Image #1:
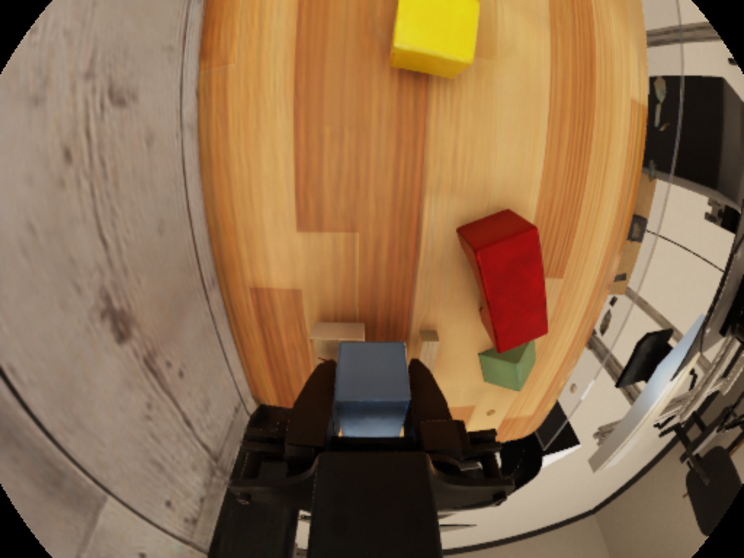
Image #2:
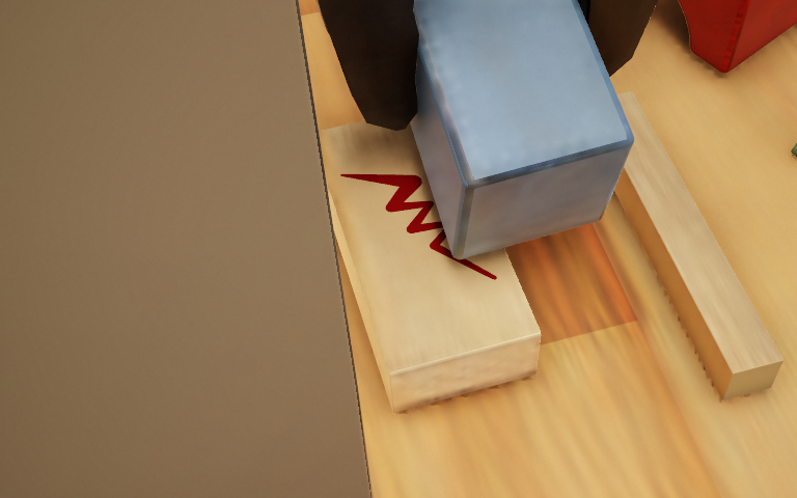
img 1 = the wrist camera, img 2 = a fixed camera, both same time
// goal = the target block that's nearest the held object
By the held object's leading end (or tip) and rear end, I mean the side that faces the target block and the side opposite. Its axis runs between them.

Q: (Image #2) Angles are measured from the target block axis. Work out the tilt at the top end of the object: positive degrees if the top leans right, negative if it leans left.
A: +5°
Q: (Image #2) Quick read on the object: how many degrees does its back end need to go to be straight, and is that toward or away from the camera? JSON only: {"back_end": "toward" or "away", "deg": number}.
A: {"back_end": "away", "deg": 14}
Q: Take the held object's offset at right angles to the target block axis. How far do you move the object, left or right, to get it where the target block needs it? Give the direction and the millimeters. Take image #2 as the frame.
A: 12 mm left
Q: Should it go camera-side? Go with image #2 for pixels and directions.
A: Yes.
